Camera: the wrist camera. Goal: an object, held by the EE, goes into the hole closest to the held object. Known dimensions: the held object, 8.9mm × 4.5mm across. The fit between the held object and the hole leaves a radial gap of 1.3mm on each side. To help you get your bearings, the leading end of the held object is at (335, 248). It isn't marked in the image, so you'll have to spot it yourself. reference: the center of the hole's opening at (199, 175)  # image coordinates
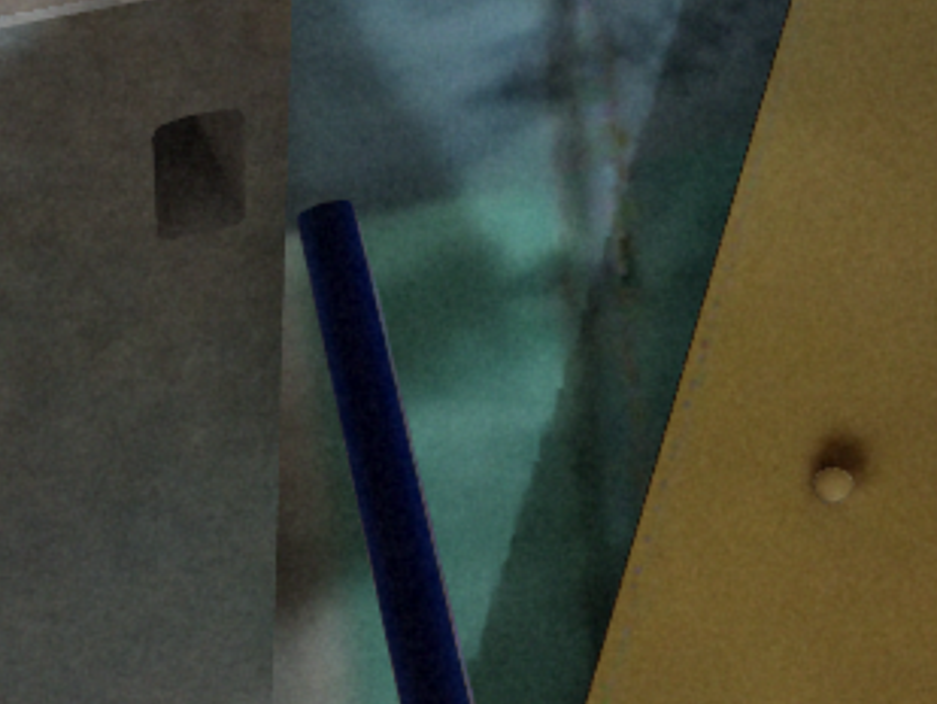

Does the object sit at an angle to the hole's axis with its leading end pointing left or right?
right

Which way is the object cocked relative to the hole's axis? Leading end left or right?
right

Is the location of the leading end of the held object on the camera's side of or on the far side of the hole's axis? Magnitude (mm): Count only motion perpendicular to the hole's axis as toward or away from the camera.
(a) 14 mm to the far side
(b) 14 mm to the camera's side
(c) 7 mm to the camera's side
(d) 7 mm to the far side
d

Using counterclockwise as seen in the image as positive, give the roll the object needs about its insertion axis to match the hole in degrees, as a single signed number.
-15

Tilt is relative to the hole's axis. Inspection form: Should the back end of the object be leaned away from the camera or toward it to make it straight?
The back end should be leaned 11° away from the camera.

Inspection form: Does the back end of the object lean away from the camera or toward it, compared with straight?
The back end leans 11° toward the camera.

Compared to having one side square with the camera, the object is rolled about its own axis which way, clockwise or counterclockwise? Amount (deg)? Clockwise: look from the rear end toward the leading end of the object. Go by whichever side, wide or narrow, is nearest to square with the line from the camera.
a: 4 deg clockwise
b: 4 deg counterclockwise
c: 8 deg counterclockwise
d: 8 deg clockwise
b
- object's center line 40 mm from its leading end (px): (423, 640)
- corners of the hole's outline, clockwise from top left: (151, 123), (244, 103), (244, 223), (157, 243)
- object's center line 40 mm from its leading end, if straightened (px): (536, 665)
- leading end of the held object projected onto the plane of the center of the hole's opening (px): (308, 190)
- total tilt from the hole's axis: 15 deg
